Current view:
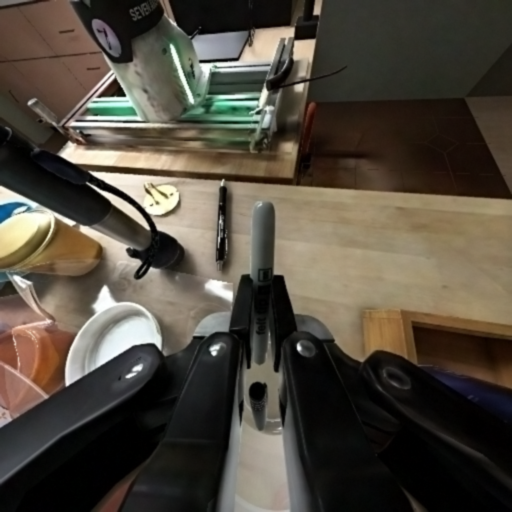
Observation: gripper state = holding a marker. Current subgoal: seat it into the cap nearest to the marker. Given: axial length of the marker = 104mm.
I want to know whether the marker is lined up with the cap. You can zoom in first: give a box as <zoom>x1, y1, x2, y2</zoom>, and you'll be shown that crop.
<zoom>210, 320, 310, 420</zoom>
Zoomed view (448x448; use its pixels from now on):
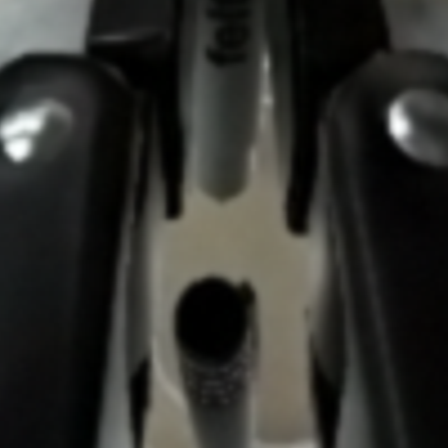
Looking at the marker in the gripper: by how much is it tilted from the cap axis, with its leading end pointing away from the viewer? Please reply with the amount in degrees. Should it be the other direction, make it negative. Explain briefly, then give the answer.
If it were straight, the marker would be seen about 32° from end-on
It's seen about 33° from end-on
Its rear end leans 33 - 32 = 1° away from the viewer, so its leading end points toward the viewer
Answer: -1
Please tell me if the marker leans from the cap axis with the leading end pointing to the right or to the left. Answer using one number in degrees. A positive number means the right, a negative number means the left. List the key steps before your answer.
Leading end at (221, 199)
30 mm back along its center line: (225, 52)
If it were straight, that would be at (208, 55)
The difference has a component of 17.2 px to the right
At about 7.48 px/mm, that's 17.2 / 7.48 = 2.3 mm
Its rear end leans asin(2.3 / 30) = 4° that way, so its leading end points to the left
Answer: -4
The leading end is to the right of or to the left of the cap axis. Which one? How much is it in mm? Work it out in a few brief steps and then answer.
Leading end at (221, 199), cap at (211, 317)
Gap along the axis ≈ 26.6 mm
Pushed straight in, it lands at (230, 303)
Its miss has a component of 20.5 px to the right
Scale that way ≈ 6.11 px/mm
Offset = 20.5 / 6.11 = 3.4 mm
Answer: Right, 3.4 mm
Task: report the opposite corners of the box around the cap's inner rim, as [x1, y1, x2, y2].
[177, 279, 244, 358]
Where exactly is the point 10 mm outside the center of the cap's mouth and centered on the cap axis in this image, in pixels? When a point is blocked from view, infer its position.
(207, 280)
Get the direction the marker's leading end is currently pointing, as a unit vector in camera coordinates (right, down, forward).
[-0.01, 0.92, 0.38]
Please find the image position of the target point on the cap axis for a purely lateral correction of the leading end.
(199, 213)
